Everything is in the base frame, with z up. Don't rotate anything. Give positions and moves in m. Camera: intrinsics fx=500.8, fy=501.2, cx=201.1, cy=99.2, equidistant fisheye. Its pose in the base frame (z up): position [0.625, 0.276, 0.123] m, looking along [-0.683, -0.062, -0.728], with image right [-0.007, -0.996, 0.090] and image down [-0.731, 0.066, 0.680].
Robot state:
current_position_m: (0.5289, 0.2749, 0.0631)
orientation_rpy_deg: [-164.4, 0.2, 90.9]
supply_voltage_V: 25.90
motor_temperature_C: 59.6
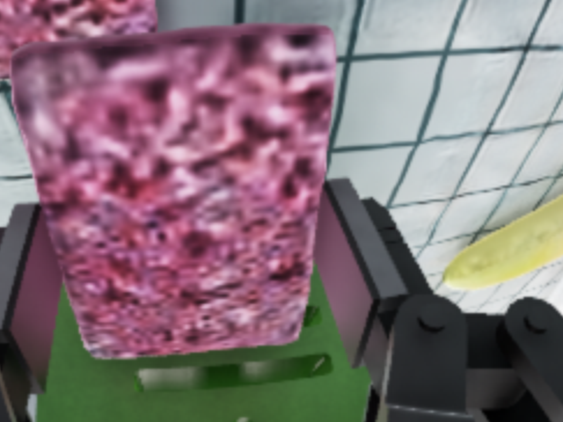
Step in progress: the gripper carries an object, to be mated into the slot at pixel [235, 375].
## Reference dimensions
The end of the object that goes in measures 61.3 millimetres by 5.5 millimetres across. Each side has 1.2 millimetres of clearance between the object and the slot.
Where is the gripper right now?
(0.5289, 0.2749, 0.0631)
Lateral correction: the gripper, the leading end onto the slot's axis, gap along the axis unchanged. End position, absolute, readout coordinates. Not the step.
(0.5283, 0.2621, 0.0677)
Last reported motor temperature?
59.6 C
